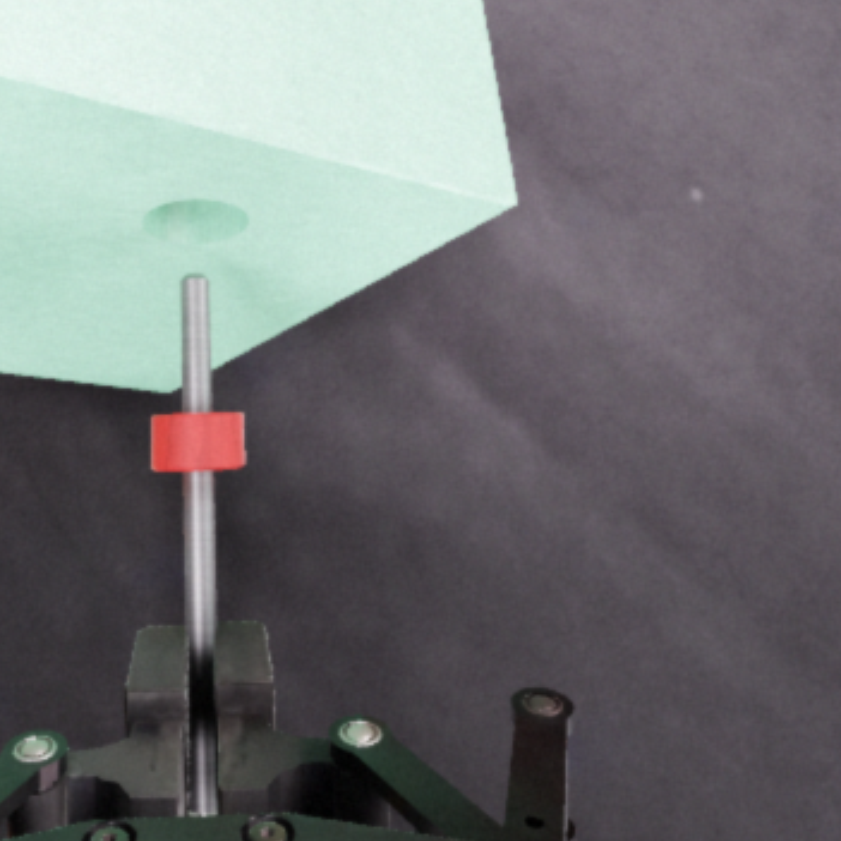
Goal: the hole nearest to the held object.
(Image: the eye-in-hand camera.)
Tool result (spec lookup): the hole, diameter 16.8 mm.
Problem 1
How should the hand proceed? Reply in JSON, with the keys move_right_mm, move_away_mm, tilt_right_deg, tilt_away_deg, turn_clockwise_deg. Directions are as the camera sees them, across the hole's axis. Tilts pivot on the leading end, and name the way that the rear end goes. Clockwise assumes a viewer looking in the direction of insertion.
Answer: {"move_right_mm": 0.2, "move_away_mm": -2.7, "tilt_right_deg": 0, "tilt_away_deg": -14, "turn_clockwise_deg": 0}
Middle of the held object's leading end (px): [194, 274]
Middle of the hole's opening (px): [195, 222]
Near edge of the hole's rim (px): [195, 199]
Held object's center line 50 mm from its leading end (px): [201, 620]
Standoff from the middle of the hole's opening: 7.6 mm
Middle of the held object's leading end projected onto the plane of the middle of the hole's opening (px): [194, 229]
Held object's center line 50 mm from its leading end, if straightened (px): [200, 625]
